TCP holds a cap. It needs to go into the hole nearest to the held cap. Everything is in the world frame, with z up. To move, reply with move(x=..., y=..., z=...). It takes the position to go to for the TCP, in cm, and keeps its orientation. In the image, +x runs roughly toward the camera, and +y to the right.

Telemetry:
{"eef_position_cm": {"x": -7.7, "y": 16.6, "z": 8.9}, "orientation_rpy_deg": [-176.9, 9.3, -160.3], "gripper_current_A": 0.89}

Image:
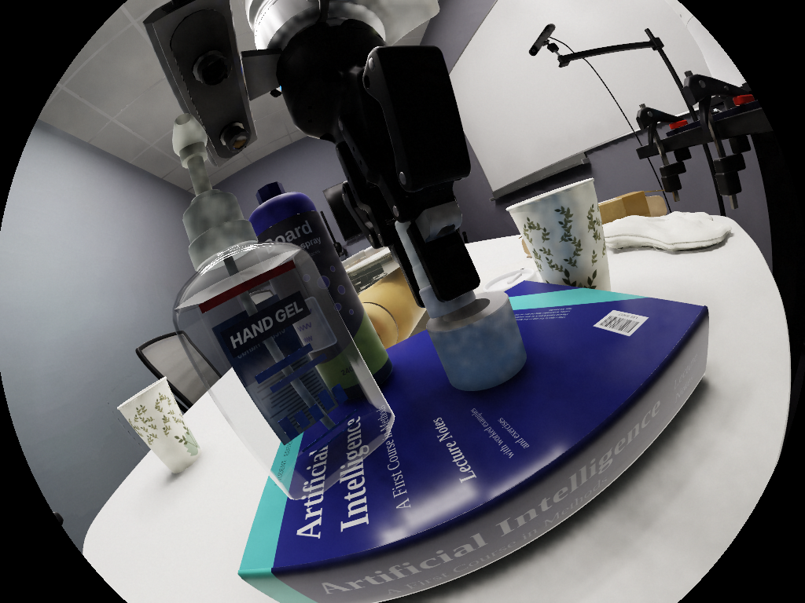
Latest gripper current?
0.89 A
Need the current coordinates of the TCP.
{"x": -7.7, "y": 16.6, "z": 8.9}
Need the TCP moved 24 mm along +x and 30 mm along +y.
move(x=-5.3, y=19.6, z=8.9)
